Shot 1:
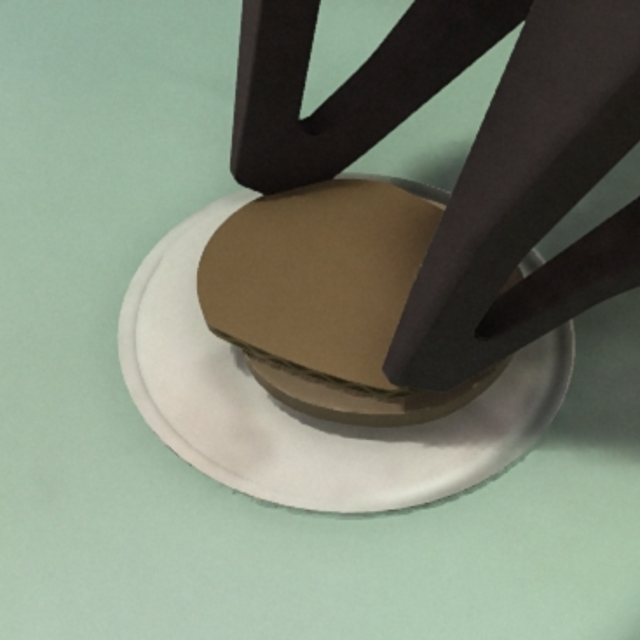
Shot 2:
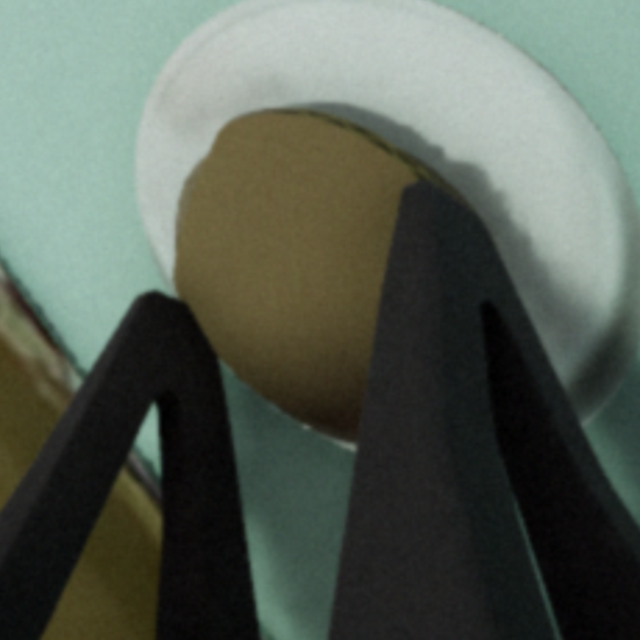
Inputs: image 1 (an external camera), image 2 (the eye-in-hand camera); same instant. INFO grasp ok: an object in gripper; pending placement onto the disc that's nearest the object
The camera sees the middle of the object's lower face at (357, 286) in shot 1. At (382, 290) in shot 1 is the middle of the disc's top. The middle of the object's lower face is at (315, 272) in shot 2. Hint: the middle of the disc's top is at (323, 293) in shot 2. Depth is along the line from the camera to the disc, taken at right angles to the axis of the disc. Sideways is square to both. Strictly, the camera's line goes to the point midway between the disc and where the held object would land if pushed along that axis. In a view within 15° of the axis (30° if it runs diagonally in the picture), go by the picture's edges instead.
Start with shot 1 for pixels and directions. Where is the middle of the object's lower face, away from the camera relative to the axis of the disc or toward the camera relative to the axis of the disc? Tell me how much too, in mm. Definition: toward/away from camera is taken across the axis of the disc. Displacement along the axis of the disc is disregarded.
0 mm
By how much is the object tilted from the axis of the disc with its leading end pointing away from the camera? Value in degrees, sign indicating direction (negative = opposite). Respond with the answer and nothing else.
1
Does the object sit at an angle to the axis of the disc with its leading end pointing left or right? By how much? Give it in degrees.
1° left
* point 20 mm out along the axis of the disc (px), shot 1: (379, 210)
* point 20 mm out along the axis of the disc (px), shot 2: (258, 373)
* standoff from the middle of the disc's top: 2 mm
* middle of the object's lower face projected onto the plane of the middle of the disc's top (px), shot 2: (319, 267)
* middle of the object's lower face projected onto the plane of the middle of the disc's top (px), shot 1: (357, 291)
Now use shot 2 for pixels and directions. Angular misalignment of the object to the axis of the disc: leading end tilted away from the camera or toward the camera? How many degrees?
1° toward
